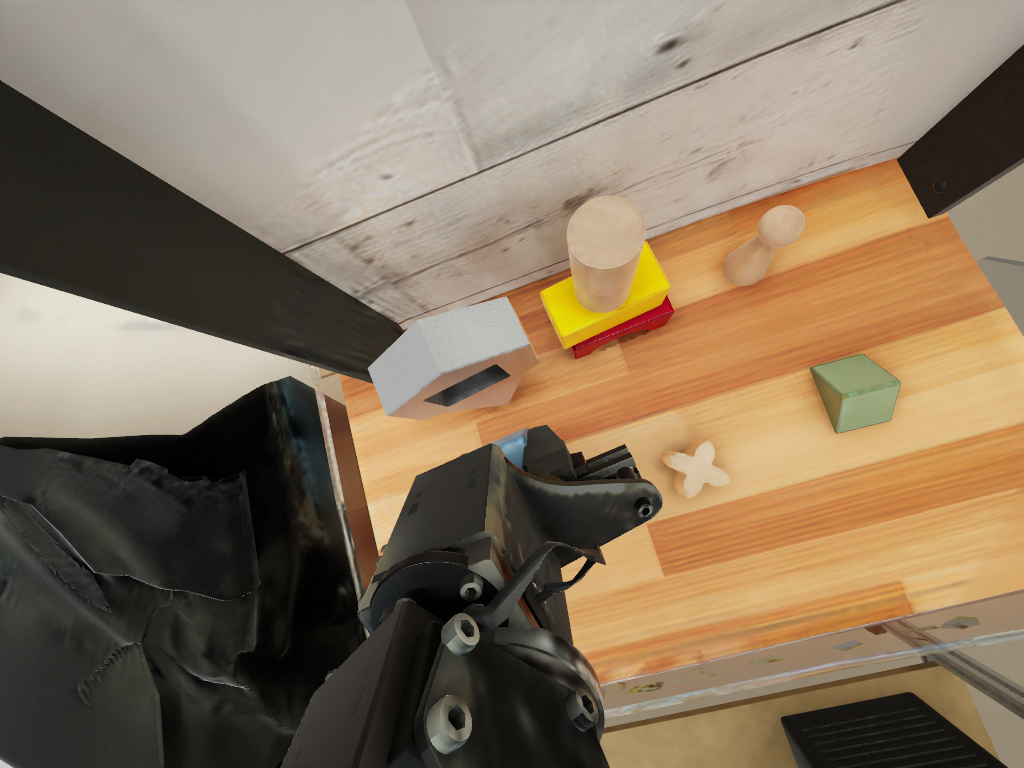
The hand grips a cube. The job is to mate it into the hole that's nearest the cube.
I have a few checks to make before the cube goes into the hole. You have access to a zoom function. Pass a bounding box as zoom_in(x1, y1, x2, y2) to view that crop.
zoom_in(380, 340, 560, 520)
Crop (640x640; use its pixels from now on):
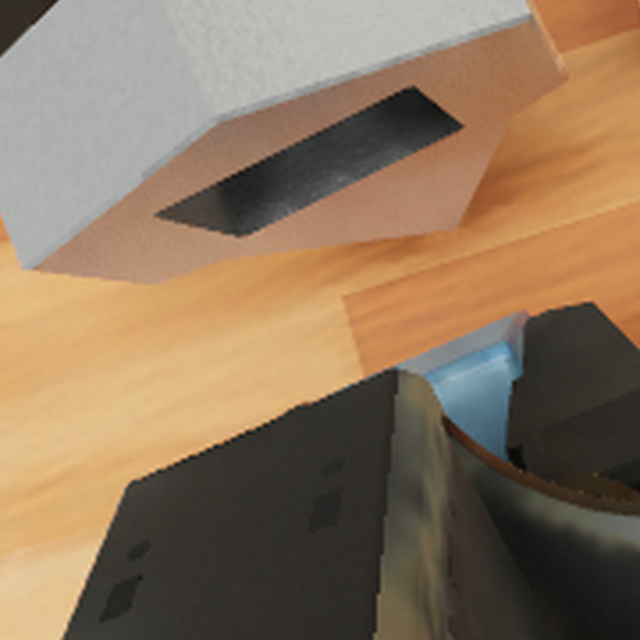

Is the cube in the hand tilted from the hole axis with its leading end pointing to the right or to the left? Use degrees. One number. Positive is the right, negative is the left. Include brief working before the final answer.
Leading end at (407, 367)
10 mm back along its center line: (440, 440)
If it were straight, that would be at (440, 441)
The difference has a component of 0.5 px to the right
At about 8.11 px/mm, that's 0.5 / 8.11 = 0.1 mm
Its back end leans asin(0.1 / 10) = 1° that way, so its leading end points to the left
=> -1

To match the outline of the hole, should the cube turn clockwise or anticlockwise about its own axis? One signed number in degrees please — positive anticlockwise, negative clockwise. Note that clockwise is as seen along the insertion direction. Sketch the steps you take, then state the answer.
Across its leading end, its midline runs from (299, 414) to (517, 319)
Matched to the hole, that would run from (299, 415) to (517, 319)
So it's rolled about 1° anticlockwise
=> -1

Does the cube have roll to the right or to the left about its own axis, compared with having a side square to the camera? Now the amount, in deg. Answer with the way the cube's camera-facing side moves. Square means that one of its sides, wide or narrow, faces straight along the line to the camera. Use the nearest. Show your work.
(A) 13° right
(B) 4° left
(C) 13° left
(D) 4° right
Across its leading end, its midline runs from (299, 414) to (517, 319)
Square to the camera, that would run from (296, 419) to (517, 316)
So it's rolled about 13° to the left
=> C

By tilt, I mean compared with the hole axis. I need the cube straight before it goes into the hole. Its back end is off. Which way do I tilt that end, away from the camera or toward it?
Toward the camera.

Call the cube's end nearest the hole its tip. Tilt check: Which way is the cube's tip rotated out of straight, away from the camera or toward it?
The tip is rotated 11° toward the camera.

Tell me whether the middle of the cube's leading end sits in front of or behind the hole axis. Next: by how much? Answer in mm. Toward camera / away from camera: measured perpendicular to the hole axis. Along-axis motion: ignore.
behind, 4.9 mm

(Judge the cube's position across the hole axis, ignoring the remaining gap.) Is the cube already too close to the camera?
No
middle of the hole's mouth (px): (319, 168)
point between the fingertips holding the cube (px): (449, 429)
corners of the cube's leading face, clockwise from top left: (271, 441), (324, 392), (526, 303), (507, 338)
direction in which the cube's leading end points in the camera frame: [-0.41, -0.91, 0.01]
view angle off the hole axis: 77°
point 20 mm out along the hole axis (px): (384, 314)
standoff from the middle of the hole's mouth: 26.7 mm
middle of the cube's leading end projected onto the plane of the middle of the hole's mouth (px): (323, 176)
